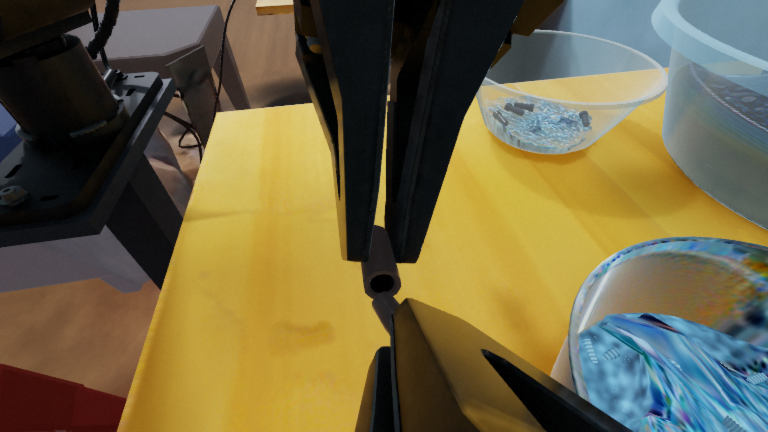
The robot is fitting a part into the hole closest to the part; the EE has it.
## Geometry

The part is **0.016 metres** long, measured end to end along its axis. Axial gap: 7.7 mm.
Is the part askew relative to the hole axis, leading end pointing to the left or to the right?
left

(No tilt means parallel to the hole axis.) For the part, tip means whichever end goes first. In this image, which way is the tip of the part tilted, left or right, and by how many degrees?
Left, 20.5 degrees

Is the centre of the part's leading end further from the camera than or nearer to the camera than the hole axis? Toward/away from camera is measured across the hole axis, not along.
nearer

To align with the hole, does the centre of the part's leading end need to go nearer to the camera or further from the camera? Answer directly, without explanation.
further

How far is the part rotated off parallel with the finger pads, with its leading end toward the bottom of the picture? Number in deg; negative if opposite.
-3.3

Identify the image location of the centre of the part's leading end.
(381, 300)

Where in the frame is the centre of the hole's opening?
(382, 285)

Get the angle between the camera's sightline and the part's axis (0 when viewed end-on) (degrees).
49.1

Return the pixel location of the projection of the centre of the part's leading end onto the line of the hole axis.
(386, 310)

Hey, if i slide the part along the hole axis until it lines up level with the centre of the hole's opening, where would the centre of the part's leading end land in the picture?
(378, 276)

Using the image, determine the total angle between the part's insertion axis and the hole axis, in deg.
20.6
